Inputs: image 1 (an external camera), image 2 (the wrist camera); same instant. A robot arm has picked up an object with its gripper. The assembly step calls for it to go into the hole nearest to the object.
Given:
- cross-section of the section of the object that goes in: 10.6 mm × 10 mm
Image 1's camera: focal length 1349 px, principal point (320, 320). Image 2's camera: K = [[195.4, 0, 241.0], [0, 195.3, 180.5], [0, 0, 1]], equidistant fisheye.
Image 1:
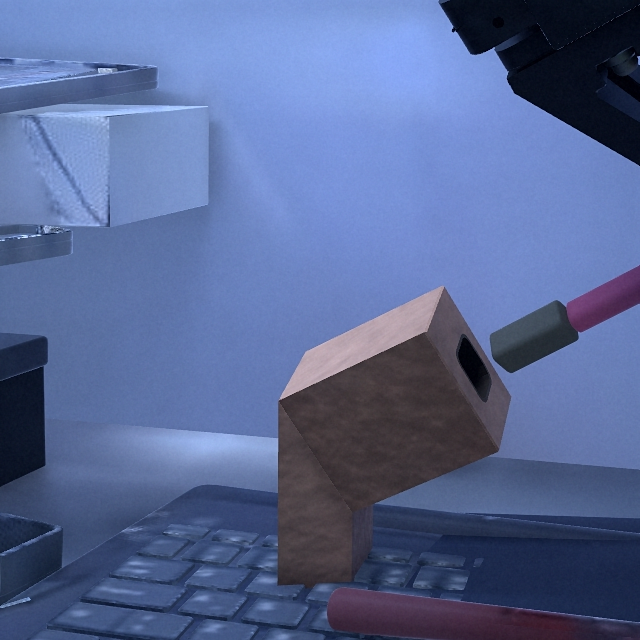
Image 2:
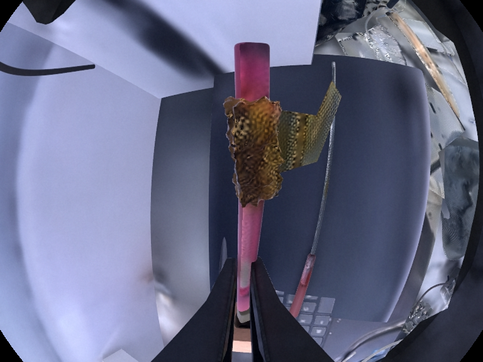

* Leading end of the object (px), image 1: (499, 354)
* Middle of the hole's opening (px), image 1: (474, 367)
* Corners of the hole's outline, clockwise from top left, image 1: (464, 333), (491, 376), (484, 402), (456, 357)
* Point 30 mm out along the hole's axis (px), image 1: (570, 324)
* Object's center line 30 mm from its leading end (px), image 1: (591, 306)
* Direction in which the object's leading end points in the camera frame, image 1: [-0.76, 0.44, 0.47]
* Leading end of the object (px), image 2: (244, 317)
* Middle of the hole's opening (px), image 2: (244, 320)
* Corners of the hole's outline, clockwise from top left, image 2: (236, 312), (254, 313), (253, 328), (234, 326)
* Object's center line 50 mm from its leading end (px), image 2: (246, 295)
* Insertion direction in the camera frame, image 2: [0.04, 0.88, 0.47]
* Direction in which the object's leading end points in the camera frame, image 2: [-0.02, 0.84, 0.54]
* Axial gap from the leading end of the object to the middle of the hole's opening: 8 mm
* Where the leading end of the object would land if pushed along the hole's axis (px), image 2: (244, 320)
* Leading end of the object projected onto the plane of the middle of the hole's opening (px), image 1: (474, 365)
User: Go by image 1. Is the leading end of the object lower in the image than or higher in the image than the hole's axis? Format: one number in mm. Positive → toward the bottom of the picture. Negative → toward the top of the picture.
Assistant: 0
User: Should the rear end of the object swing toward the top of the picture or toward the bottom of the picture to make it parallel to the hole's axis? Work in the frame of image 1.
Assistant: Down
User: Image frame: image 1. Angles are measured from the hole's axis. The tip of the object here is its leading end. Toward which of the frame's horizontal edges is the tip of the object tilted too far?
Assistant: Toward the bottom edge
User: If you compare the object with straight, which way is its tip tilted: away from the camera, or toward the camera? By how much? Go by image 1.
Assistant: Away from the camera, 5 degrees
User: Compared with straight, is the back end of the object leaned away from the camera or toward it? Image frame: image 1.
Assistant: Toward the camera
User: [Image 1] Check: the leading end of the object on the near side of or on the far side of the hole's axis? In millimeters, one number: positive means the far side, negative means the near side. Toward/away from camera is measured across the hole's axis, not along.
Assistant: 0
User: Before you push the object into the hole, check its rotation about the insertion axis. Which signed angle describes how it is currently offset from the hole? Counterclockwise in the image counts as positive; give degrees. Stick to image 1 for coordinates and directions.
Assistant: +27°
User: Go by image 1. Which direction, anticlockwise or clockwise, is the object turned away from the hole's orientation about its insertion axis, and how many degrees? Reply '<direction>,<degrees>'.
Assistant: anticlockwise,27
